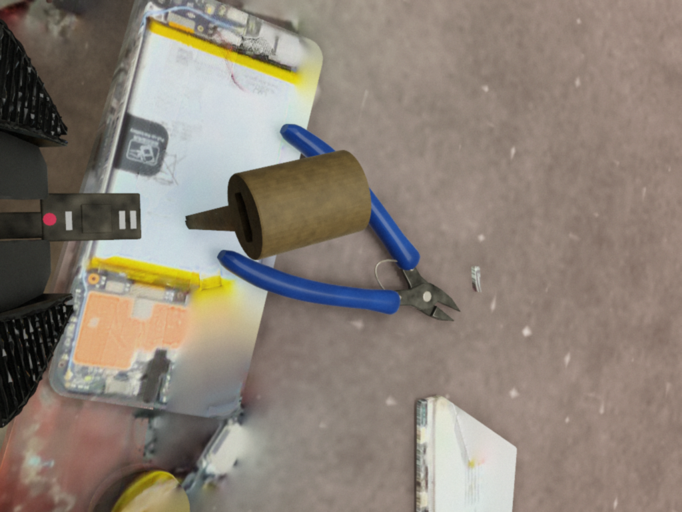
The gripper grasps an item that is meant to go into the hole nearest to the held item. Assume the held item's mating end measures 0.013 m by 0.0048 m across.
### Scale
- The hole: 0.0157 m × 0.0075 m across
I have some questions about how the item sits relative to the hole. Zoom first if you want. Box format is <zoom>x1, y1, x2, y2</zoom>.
<zoom>0, 90, 380, 470</zoom>
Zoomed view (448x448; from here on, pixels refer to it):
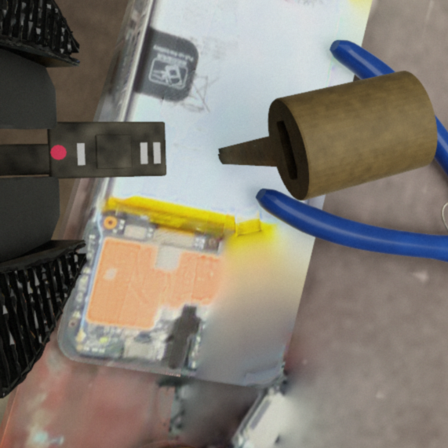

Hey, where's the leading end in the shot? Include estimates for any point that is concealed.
(164, 148)

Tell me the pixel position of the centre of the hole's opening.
(287, 150)

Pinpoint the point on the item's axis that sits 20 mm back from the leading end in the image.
(76, 150)

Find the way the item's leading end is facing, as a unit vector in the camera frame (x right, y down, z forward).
[0.90, -0.04, 0.44]

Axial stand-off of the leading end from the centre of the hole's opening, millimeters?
31.0 mm

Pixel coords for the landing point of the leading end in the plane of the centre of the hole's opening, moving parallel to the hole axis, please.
(283, 120)

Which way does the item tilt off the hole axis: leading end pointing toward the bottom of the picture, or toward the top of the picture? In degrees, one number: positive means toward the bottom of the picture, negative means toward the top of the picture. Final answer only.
12

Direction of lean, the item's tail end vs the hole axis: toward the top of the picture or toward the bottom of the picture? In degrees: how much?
up, 12 degrees

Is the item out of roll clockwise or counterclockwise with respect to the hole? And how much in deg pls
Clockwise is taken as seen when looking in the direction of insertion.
clockwise, 1 degree

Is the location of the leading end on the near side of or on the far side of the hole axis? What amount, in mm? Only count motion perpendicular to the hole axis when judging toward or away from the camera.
near side, 2.8 mm
